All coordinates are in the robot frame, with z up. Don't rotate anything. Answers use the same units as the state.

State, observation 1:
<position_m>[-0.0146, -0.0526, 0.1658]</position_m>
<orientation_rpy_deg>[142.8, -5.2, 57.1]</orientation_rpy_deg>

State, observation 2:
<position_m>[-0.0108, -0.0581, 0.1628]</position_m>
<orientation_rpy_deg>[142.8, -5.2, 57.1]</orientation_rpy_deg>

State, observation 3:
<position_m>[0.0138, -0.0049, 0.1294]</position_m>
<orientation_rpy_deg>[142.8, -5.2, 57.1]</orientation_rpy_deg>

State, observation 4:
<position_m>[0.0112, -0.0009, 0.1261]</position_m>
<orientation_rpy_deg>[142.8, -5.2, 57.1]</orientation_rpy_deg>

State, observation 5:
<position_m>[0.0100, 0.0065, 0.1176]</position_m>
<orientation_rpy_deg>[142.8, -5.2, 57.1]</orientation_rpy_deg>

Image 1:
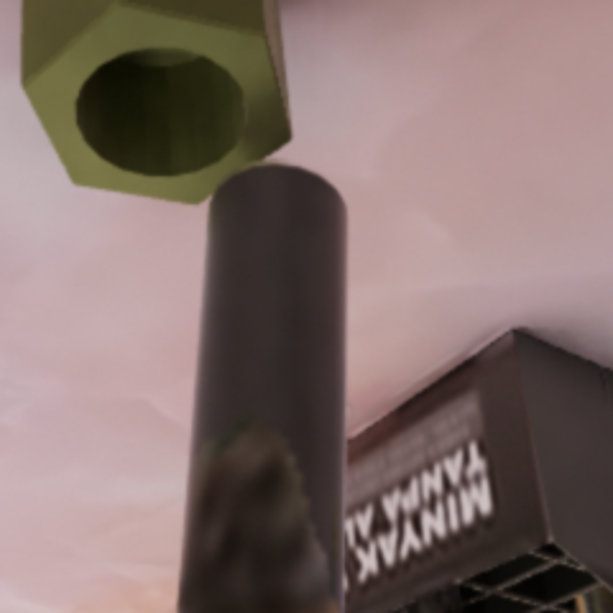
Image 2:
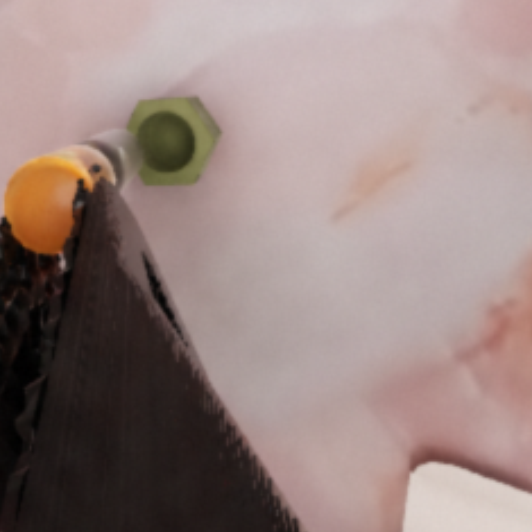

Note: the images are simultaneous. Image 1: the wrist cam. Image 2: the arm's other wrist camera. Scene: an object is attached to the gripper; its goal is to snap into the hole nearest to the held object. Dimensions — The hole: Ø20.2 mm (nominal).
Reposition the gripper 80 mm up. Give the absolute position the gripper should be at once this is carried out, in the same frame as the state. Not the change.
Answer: [0.0100, 0.0065, 0.1976]
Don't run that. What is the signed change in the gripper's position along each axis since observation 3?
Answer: [-0.0038, 0.0114, -0.0118]
